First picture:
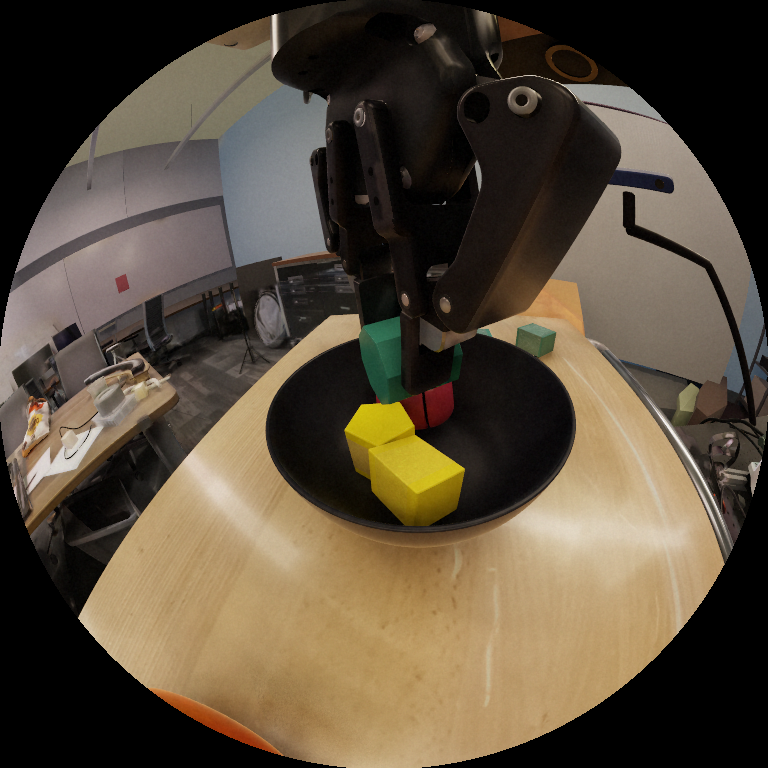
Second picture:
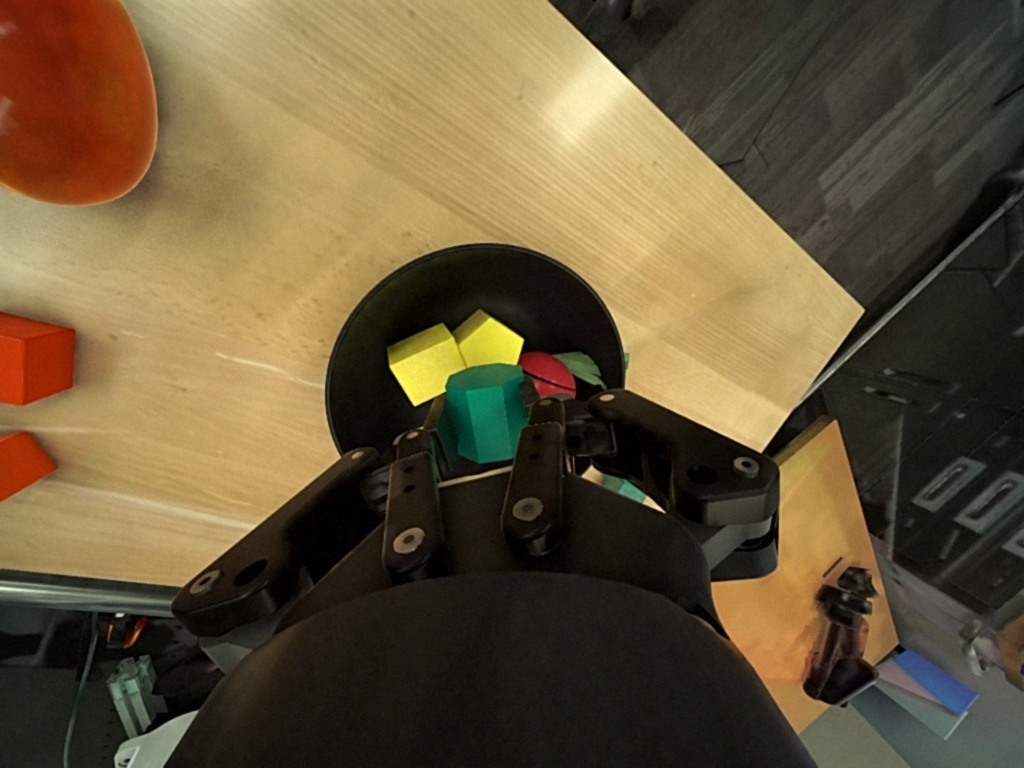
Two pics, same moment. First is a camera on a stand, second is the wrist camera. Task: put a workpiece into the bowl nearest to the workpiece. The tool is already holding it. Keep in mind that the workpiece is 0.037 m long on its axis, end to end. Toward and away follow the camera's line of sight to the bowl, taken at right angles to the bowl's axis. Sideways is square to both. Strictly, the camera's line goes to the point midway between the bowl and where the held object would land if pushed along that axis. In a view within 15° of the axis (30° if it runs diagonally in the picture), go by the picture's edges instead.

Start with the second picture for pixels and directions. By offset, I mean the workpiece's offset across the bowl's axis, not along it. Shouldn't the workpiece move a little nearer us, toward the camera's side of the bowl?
No

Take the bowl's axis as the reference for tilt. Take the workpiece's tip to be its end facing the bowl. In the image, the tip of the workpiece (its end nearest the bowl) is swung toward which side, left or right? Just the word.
right

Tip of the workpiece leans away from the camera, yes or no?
Yes

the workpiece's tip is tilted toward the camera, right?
no

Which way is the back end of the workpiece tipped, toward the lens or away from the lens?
Toward the lens
